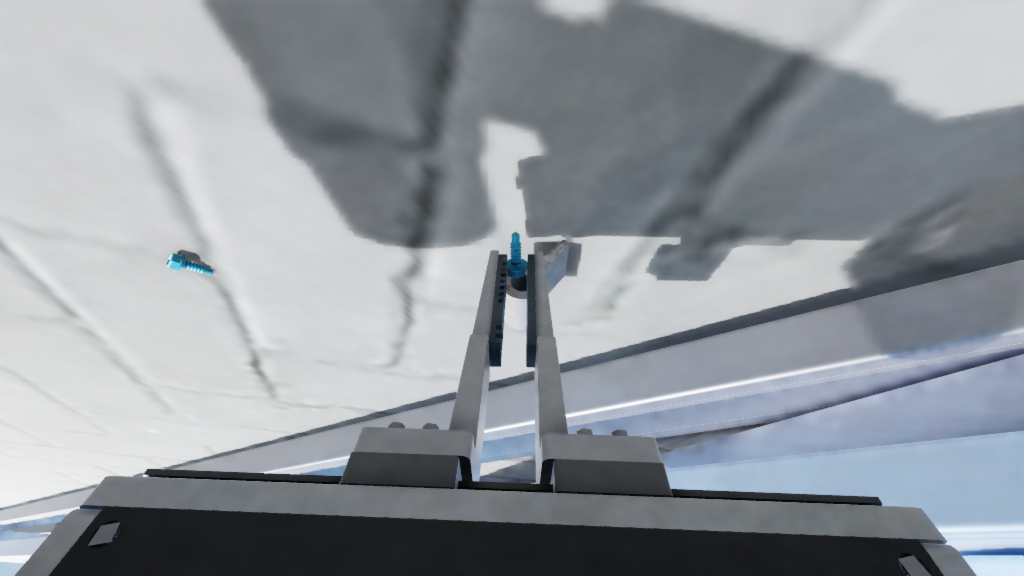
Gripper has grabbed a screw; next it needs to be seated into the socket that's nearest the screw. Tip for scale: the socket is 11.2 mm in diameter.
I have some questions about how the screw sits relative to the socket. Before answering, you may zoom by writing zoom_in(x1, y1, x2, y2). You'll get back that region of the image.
zoom_in(480, 200, 580, 300)
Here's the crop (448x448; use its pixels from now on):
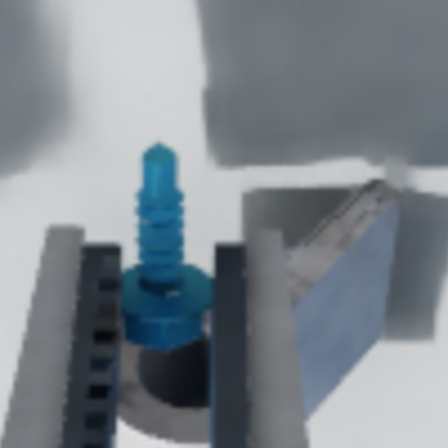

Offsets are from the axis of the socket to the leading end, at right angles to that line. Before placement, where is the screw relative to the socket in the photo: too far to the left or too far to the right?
It's too far to the left.

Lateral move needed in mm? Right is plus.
3 mm

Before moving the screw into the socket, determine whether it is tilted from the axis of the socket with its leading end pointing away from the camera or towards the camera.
Towards

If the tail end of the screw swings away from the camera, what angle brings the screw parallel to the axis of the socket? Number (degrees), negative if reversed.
-17

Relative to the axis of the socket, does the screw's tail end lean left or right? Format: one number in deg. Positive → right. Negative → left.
-1
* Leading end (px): (162, 330)
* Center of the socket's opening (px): (191, 365)
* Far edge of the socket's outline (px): (191, 322)
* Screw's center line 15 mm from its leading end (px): (159, 196)
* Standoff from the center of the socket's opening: 6 mm
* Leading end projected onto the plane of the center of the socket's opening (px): (162, 369)
